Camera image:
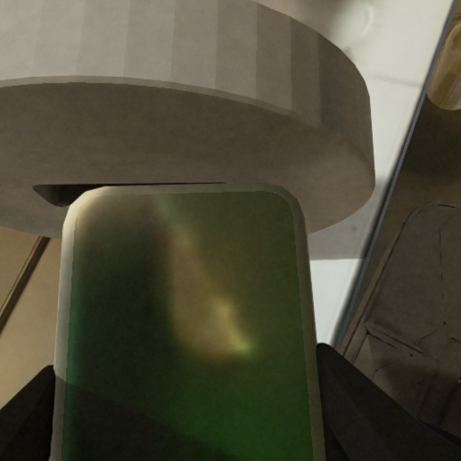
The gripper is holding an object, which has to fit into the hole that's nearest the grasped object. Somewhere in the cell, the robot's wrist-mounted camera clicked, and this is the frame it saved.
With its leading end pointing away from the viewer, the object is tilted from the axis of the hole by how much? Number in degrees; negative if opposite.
1.0
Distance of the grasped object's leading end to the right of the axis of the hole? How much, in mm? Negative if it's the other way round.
10.6
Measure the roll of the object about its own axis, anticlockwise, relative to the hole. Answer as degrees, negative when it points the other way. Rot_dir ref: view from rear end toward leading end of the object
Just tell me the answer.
-7.4
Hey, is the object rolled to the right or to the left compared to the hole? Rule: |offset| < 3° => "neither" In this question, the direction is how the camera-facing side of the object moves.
right
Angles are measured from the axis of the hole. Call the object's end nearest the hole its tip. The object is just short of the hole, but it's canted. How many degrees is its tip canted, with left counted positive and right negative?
+3.6°
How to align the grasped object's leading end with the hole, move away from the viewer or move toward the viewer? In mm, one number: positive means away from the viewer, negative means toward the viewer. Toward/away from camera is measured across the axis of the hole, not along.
25.6
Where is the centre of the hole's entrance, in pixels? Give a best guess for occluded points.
(138, 195)
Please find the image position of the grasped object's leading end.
(185, 191)
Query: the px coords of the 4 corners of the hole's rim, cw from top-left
(26, 184), (236, 182), (242, 206), (55, 207)
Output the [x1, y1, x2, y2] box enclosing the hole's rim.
[26, 182, 242, 207]
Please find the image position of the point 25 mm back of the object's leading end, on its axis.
(187, 312)
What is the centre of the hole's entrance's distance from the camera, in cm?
14.9 cm
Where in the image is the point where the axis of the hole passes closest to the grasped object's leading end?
(136, 222)
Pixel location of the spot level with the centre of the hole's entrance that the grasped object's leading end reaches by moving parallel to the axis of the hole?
(187, 161)
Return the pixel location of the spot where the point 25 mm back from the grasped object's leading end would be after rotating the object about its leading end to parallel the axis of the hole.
(178, 313)
